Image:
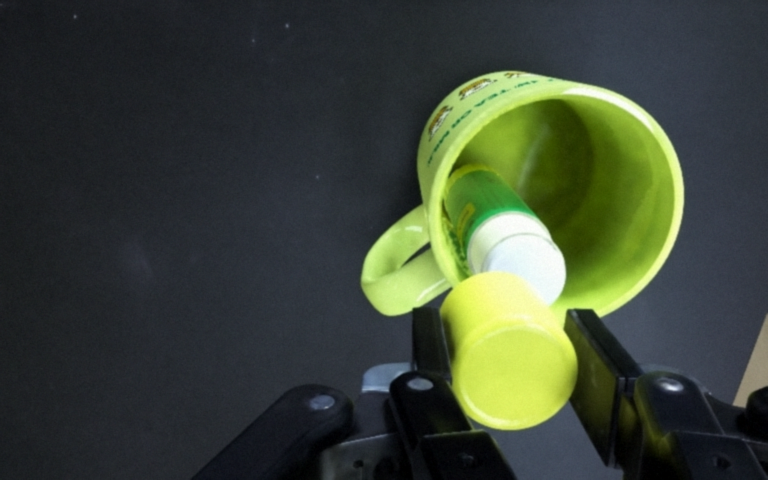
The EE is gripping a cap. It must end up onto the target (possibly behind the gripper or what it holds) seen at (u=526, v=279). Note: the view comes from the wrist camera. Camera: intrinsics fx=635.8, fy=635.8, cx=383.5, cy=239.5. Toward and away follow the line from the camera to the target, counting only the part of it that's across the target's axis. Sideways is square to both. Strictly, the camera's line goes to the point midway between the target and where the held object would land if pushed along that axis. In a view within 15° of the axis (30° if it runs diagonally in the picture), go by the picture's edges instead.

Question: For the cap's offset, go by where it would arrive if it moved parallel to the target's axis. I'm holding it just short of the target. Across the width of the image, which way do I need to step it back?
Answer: To the right.
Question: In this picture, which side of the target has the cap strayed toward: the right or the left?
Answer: It has strayed toward the left.
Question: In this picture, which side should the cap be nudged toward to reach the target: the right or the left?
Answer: It should be nudged toward the right.
